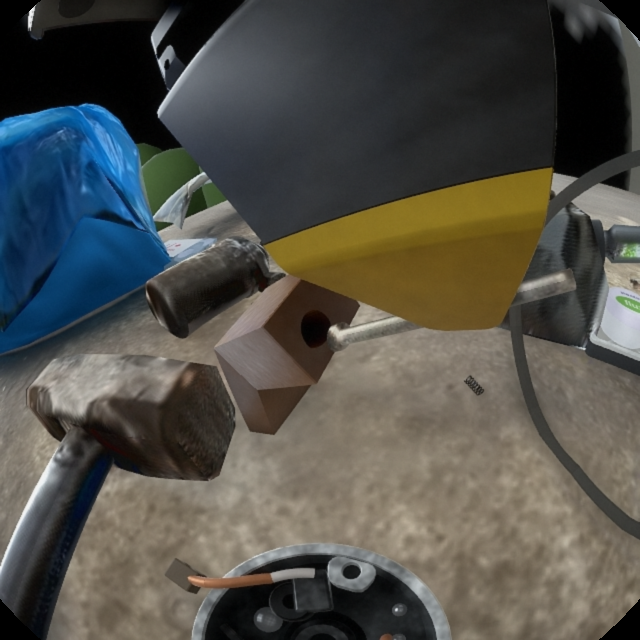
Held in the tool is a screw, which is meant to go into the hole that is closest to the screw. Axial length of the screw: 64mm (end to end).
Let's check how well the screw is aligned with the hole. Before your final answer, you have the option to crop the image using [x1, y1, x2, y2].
[270, 270, 420, 420]
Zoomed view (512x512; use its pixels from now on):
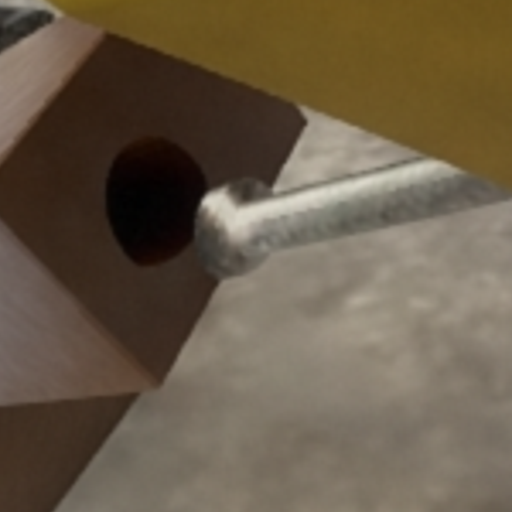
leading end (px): [224, 229]
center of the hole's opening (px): [155, 198]
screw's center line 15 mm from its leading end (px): [361, 197]
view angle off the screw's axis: 46 degrees
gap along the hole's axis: 3.3 mm
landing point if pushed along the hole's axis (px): [198, 236]
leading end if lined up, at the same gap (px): [180, 189]

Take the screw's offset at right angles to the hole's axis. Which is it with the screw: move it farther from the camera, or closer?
Move it closer to the camera, 3.6 mm.

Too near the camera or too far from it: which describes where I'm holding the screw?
Too far from it.

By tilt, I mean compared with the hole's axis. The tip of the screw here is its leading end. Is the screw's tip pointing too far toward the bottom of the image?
No

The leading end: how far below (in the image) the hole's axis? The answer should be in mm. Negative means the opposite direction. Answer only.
4.3
